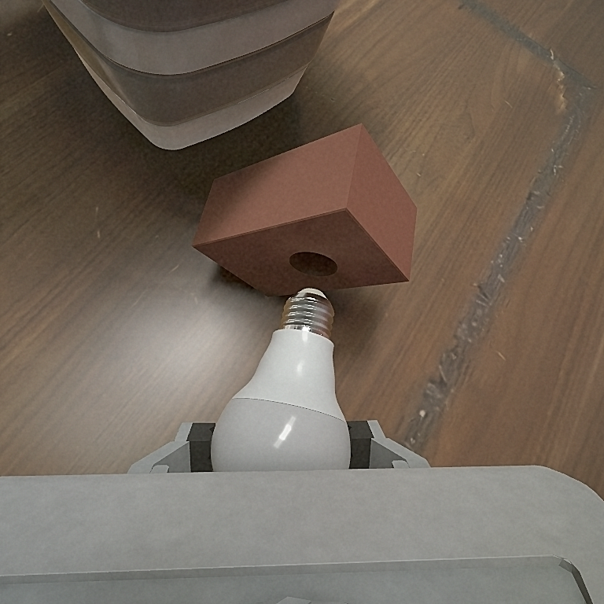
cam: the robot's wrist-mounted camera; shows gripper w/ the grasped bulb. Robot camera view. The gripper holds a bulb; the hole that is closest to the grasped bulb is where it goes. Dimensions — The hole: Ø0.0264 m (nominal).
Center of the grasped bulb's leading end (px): (313, 289)
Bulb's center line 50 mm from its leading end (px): (293, 386)
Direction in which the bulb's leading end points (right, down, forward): [0.19, -0.90, 0.40]
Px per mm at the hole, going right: 1.9
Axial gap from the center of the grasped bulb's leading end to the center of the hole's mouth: 16.9 mm
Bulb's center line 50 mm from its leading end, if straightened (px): (293, 387)
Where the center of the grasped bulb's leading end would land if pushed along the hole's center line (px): (319, 260)

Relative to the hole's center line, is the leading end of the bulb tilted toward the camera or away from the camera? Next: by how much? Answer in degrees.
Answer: Away, 2 degrees

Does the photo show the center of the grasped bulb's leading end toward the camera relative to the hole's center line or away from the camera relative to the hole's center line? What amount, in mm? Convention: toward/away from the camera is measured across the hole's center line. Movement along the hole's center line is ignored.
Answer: Toward, 5.5 mm

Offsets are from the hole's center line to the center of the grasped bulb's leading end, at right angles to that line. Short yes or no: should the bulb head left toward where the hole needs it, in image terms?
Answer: Yes
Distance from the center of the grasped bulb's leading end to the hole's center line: 6.2 mm
